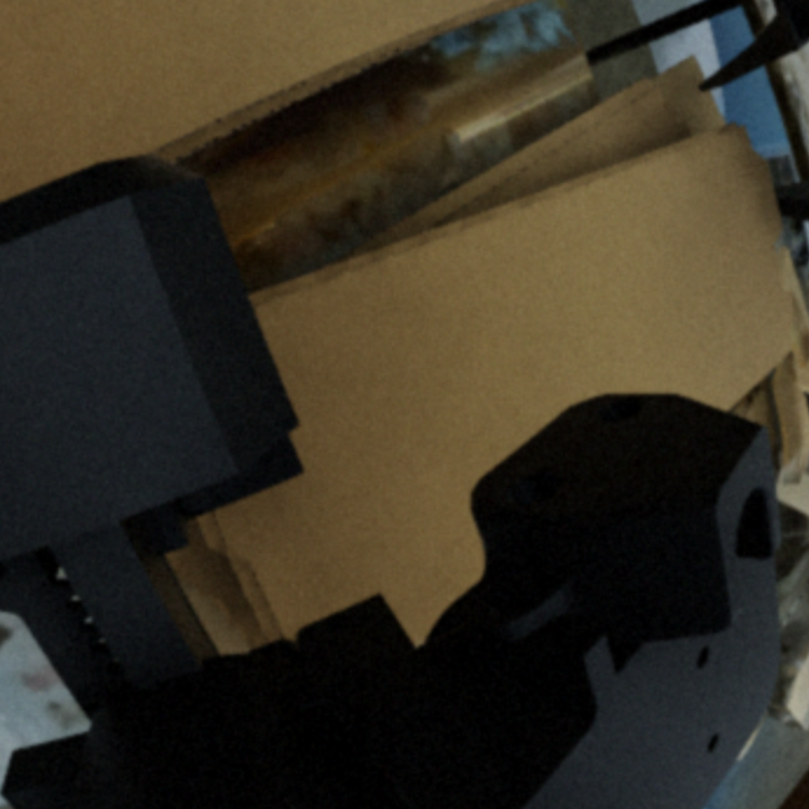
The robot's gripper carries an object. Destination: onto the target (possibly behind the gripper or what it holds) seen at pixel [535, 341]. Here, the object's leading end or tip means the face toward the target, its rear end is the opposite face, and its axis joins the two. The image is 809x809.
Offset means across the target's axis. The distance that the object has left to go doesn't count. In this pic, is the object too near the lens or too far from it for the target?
Too far

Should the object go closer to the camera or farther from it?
Closer

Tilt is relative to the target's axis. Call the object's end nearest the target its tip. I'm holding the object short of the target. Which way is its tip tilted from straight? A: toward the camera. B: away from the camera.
B

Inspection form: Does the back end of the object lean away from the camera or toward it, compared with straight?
The back end leans 2° toward the camera.

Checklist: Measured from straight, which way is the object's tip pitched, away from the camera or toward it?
The tip is pitched 2° away from the camera.

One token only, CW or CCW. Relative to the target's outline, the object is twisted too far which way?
CW
